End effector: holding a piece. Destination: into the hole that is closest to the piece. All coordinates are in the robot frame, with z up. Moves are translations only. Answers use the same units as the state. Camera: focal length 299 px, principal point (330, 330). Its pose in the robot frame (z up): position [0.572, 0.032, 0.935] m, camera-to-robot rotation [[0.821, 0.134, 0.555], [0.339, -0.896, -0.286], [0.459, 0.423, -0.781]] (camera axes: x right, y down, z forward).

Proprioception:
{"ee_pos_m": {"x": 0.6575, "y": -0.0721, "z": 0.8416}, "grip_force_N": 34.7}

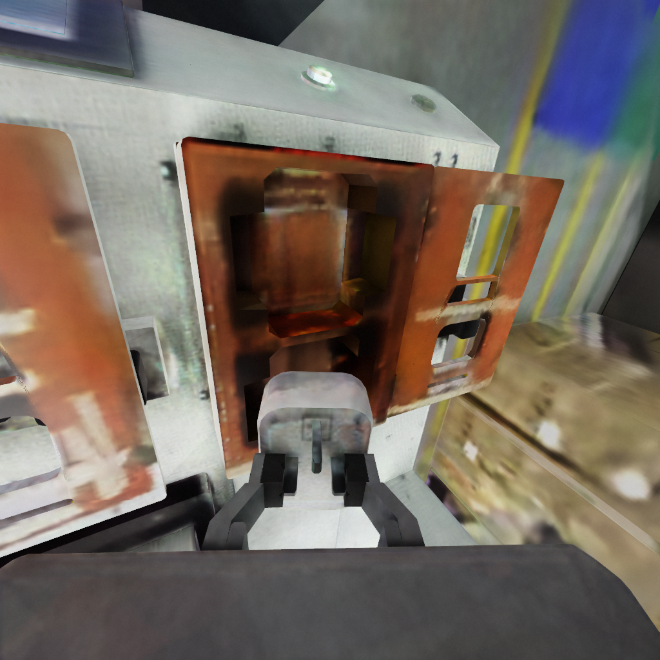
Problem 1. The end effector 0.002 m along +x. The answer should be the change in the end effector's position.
{"x": 0.0020, "y": 0.0000, "z": 0.0000}
